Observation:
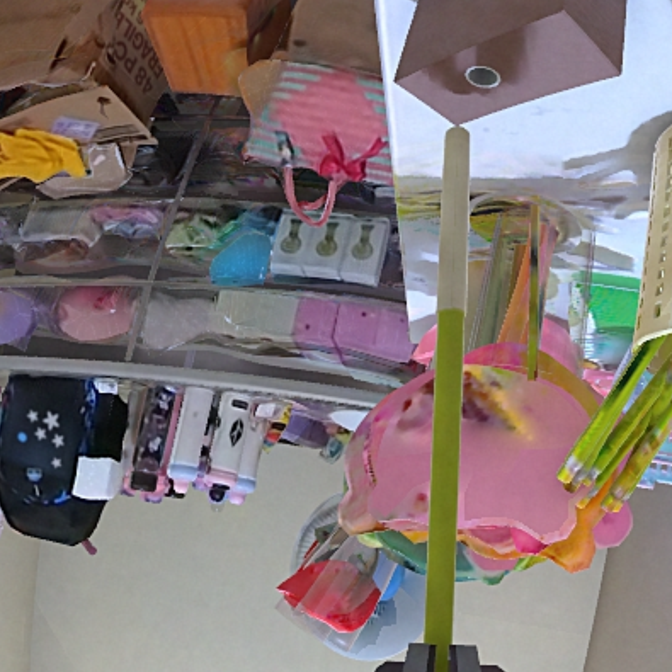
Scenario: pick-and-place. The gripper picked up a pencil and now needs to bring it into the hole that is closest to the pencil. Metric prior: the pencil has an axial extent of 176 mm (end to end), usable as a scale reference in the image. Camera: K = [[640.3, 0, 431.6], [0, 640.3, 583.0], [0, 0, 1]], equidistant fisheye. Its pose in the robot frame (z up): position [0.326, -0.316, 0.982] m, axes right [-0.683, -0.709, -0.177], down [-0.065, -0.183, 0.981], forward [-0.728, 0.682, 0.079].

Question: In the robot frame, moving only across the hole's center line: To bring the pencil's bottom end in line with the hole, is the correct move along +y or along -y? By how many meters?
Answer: 0.0073 m -y
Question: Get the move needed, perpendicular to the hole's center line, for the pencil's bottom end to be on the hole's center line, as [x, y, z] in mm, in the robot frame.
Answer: [1.5, -7.3, 0.0]
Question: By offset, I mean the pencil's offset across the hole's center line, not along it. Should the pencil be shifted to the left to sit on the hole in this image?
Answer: No
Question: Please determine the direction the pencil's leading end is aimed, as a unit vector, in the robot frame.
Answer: [0.04, 0.15, -0.99]
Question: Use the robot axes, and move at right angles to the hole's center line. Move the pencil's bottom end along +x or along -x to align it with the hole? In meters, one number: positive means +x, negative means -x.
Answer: +0.0015
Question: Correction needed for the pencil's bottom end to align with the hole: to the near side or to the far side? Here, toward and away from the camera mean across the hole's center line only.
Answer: near side
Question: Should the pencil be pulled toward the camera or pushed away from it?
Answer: pulled
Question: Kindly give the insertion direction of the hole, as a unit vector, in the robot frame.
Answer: [0.00, 0.00, -1.00]
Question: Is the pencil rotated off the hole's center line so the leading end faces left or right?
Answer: left
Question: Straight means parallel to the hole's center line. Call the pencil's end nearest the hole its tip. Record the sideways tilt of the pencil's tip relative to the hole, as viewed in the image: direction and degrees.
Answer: Left, 7°
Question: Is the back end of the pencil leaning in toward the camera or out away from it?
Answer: toward
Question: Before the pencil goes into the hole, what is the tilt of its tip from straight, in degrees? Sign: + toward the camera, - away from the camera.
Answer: -5°
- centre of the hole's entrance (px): (482, 77)
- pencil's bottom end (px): (457, 131)
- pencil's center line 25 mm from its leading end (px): (455, 195)
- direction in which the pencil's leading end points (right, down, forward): [0.04, -1.00, 0.00]
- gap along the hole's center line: 0.0188 m
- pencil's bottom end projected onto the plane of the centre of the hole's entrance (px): (467, 86)
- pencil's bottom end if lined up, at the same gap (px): (473, 121)
